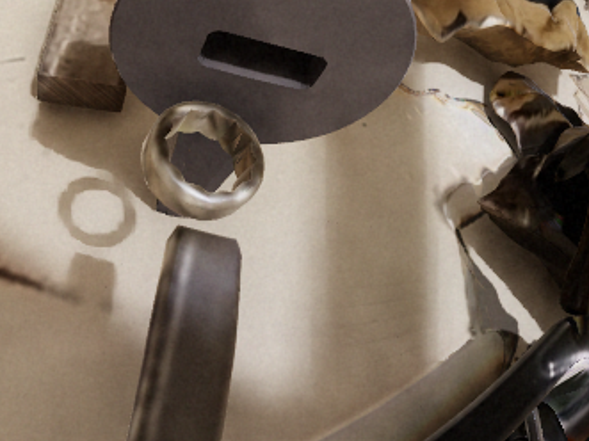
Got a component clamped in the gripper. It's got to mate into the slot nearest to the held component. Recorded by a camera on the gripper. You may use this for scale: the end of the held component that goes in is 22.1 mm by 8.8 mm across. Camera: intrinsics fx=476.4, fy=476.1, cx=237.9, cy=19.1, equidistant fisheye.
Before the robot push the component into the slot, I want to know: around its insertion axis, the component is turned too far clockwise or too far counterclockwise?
Too far clockwise

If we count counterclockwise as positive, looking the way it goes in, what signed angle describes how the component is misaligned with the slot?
-5°

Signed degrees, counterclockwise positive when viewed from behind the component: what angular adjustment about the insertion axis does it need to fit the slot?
+5

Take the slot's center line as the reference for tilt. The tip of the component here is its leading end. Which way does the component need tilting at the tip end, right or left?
Left

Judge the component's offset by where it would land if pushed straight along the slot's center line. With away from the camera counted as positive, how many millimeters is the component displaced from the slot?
9 mm

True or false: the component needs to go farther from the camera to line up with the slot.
False

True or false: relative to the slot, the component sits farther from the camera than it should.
True

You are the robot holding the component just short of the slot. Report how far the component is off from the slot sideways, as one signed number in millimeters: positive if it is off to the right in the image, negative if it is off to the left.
-9 mm
